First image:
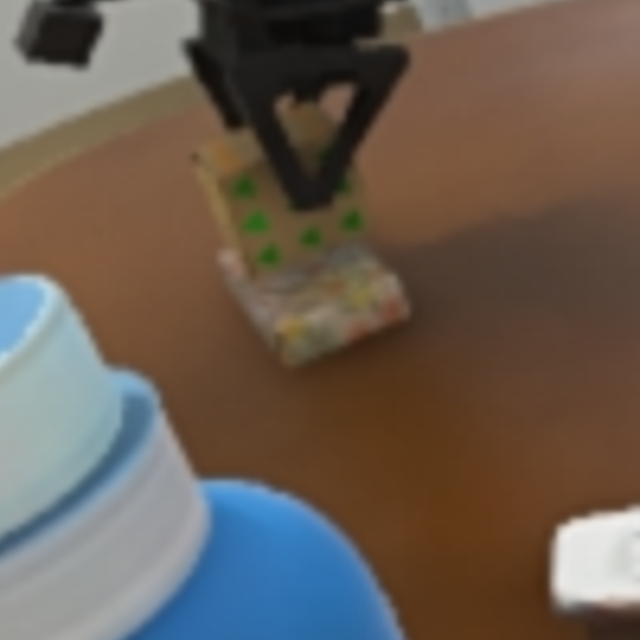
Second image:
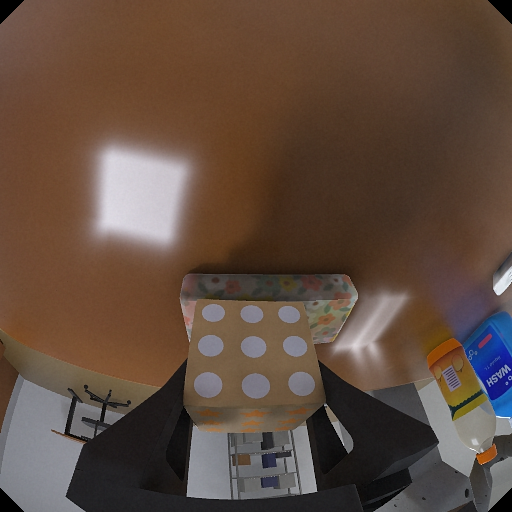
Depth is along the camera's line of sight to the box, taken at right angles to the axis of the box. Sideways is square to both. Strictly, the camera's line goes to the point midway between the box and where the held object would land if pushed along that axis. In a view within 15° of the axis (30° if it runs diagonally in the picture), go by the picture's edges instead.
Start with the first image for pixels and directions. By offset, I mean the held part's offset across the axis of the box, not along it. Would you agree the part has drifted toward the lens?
No
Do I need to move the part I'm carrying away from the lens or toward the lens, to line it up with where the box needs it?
I need to move it toward the lens.
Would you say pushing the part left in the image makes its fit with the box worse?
No
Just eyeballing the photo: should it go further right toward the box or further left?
It should go further left.
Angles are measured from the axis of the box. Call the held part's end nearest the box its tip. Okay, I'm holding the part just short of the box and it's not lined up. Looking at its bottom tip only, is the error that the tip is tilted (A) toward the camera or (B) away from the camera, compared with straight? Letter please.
A
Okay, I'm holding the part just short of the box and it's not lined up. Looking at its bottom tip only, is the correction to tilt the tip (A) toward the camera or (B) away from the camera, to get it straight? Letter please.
B
